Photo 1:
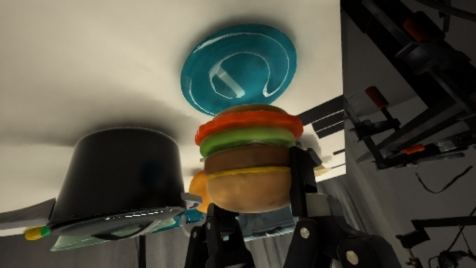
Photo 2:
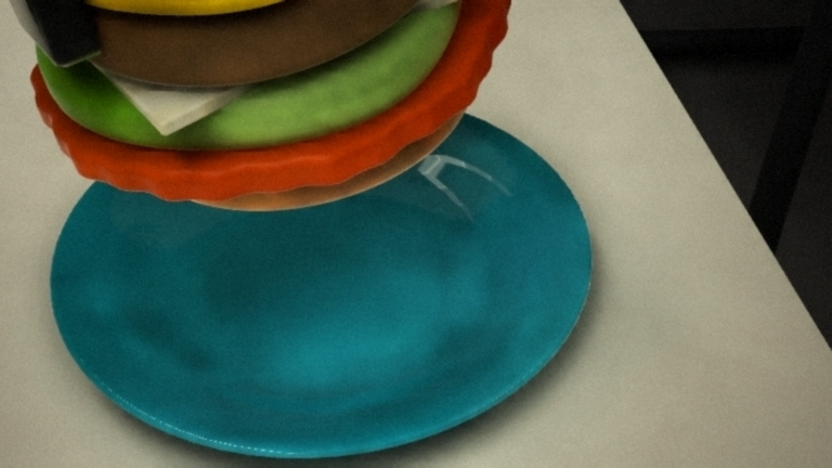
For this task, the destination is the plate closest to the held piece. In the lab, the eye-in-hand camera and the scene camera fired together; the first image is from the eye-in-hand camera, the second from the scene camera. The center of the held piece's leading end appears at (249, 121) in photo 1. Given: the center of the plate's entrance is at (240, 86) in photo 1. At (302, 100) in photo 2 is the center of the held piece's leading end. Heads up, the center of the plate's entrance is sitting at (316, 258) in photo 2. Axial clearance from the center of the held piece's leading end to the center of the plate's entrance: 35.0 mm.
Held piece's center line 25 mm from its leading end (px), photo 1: (253, 151)
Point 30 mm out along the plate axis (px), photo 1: (249, 114)
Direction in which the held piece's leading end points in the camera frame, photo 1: [-0.07, -0.94, 0.33]
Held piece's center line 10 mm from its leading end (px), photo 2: (289, 53)
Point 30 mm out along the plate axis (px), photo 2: (310, 122)
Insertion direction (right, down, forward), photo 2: [0.00, 0.79, 0.62]
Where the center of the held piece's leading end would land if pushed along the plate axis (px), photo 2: (310, 261)
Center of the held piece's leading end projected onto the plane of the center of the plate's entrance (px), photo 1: (239, 87)
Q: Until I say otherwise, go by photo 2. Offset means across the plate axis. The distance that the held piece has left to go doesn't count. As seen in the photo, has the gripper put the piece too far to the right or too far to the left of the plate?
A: It has put it too far to the left.
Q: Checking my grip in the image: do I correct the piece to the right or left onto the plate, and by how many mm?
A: Right, 1 mm
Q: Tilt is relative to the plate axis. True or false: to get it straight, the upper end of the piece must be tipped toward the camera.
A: False
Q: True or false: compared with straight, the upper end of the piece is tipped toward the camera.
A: True
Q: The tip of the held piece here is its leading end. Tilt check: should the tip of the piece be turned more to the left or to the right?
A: left
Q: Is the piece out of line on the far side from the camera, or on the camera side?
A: On the camera side, 1 mm.
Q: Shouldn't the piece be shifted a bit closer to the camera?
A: No
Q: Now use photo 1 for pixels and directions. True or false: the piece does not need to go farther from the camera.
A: True
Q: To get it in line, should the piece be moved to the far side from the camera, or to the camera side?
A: To the camera side, 1 mm.
